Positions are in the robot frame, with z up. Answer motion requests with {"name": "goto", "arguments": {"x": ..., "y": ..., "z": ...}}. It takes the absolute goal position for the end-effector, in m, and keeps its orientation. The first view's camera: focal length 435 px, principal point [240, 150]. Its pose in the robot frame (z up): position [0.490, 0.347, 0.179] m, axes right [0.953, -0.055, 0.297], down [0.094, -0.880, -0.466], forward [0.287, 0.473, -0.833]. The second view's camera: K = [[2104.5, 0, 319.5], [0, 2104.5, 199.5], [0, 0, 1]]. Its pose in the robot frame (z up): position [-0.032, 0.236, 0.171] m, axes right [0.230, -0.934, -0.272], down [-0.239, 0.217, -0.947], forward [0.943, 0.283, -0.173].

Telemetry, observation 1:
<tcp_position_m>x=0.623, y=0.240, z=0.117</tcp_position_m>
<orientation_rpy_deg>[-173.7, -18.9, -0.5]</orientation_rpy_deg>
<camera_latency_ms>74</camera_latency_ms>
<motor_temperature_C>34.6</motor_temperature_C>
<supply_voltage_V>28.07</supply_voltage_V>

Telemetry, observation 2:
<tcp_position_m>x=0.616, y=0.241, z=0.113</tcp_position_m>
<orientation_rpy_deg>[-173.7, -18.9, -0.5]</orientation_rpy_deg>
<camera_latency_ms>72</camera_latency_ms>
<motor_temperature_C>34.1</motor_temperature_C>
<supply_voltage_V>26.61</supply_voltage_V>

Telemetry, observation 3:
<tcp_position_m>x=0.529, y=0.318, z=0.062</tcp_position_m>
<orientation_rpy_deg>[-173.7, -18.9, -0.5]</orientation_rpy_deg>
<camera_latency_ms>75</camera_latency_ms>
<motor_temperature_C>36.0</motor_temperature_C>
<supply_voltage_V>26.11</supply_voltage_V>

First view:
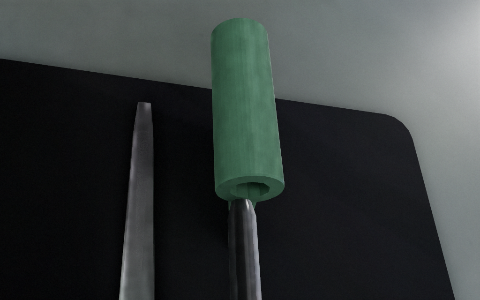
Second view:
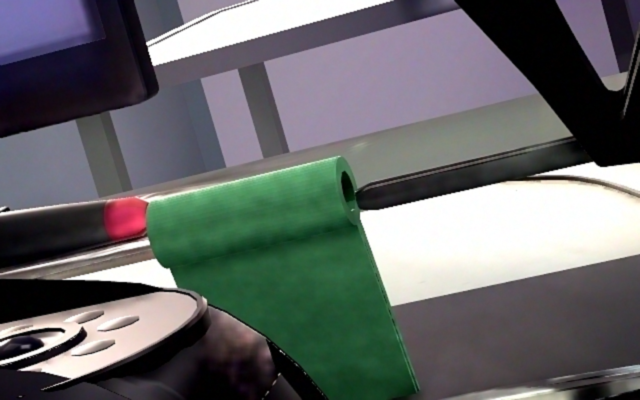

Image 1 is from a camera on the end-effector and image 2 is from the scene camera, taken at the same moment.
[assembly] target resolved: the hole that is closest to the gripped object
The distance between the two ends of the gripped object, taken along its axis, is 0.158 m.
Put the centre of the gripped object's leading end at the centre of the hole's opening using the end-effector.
{"name": "goto", "arguments": {"x": 0.531, "y": 0.321, "z": 0.065}}

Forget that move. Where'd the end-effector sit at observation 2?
x=0.616, y=0.241, z=0.113

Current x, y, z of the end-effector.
x=0.529, y=0.318, z=0.062

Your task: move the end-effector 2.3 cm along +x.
{"name": "goto", "arguments": {"x": 0.552, "y": 0.318, "z": 0.062}}

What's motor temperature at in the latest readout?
36.0 C
